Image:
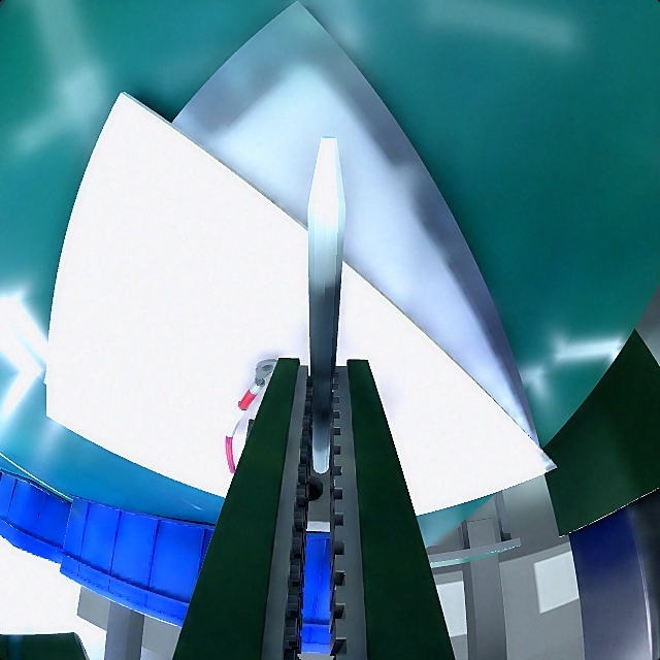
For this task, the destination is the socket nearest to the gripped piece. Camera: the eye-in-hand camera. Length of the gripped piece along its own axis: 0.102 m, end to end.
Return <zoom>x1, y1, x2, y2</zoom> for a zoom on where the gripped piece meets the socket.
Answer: <zoom>260, 430, 370, 540</zoom>
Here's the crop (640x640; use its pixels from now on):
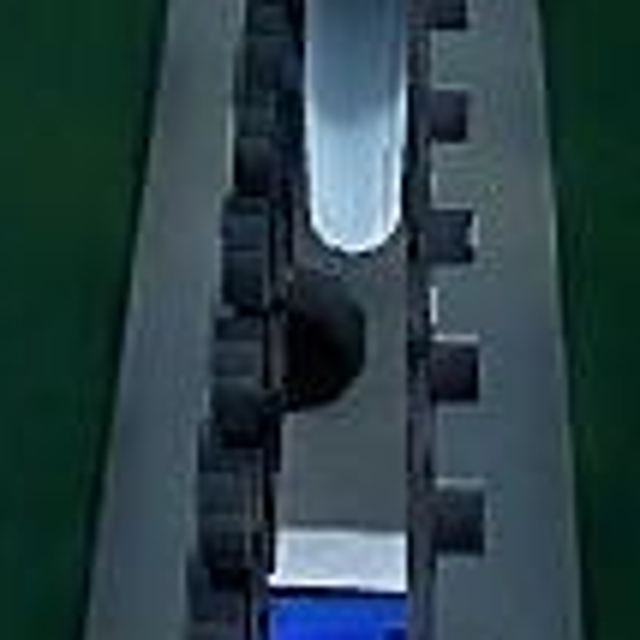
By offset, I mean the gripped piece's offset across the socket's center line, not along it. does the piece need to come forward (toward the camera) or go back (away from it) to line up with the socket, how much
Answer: forward, 4.2 mm
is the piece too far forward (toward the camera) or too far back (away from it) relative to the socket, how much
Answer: too far back, 4.2 mm
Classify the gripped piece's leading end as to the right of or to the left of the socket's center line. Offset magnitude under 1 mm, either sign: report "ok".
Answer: right
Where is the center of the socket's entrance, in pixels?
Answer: [284, 335]
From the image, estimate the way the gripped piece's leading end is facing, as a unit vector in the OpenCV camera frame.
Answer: [-0.03, 0.72, 0.69]
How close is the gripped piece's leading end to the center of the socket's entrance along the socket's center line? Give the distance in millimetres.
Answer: 14.8 mm
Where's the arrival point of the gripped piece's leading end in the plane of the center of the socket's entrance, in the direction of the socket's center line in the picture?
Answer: [326, 290]
